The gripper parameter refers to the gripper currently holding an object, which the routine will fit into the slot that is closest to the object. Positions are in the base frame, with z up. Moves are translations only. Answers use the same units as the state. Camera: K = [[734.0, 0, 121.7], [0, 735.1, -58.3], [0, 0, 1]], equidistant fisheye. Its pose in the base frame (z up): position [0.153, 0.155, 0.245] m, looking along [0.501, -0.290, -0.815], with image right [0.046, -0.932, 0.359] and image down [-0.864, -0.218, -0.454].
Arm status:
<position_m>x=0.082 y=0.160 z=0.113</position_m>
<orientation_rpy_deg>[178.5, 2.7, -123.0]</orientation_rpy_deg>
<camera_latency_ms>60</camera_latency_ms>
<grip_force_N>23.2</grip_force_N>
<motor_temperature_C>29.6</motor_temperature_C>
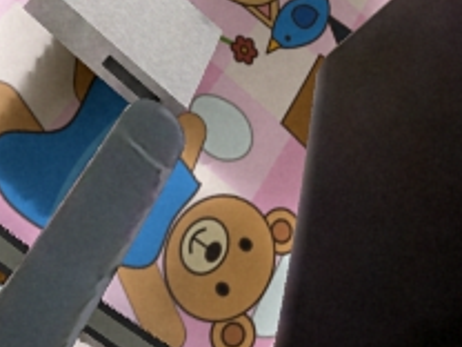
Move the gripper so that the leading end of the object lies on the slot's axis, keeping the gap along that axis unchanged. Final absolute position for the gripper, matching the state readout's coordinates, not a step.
x=0.088 y=0.170 z=0.111
